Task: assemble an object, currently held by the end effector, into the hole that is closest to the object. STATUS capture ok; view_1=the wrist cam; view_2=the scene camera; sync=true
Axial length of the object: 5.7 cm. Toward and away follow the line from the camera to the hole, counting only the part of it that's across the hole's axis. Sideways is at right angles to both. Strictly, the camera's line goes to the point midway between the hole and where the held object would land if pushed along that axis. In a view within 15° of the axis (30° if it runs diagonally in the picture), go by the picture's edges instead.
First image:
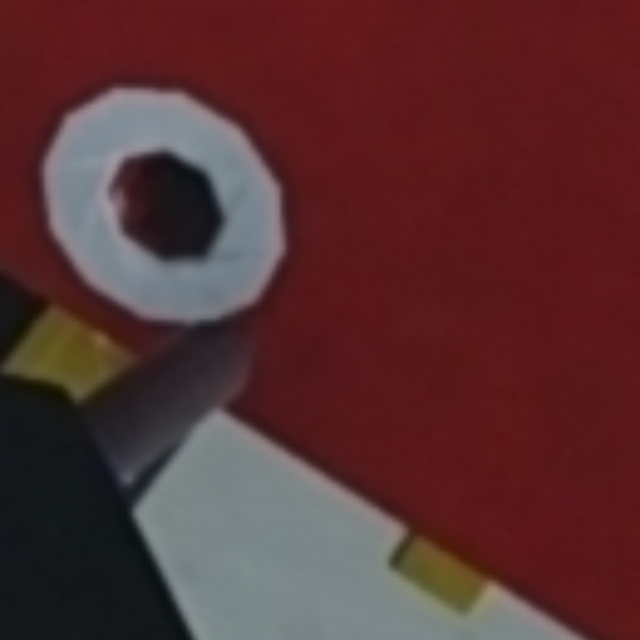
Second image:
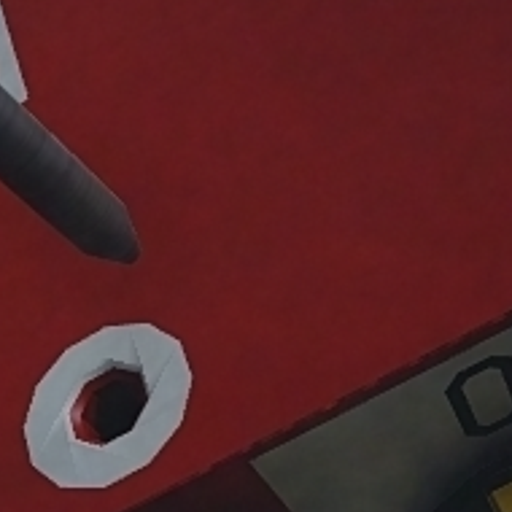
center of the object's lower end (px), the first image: (244, 336)
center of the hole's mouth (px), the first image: (161, 208)
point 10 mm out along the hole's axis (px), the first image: (109, 265)
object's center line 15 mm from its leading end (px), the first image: (140, 412)
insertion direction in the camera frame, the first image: [0.44, -0.43, 0.79]
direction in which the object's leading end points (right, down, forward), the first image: [0.54, -0.30, 0.79]
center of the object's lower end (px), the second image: (133, 257)
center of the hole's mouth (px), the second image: (105, 403)
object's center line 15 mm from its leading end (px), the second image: (29, 161)
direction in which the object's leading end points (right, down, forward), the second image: [0.60, 0.41, 0.68]
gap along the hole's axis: 12.9 mm
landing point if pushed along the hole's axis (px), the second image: (190, 330)
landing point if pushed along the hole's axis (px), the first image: (305, 256)
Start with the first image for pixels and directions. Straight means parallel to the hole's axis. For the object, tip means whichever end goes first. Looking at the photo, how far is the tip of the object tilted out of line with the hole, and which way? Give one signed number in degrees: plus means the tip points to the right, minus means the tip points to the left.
9°
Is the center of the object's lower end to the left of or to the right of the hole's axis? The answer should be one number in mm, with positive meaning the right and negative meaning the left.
+10.9
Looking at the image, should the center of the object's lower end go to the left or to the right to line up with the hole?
left
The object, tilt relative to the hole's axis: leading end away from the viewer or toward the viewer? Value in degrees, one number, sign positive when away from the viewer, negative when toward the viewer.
+2
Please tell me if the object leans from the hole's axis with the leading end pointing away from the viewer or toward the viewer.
away
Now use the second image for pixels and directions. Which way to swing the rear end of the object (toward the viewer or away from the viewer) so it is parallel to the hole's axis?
toward
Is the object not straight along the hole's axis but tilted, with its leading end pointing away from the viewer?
no
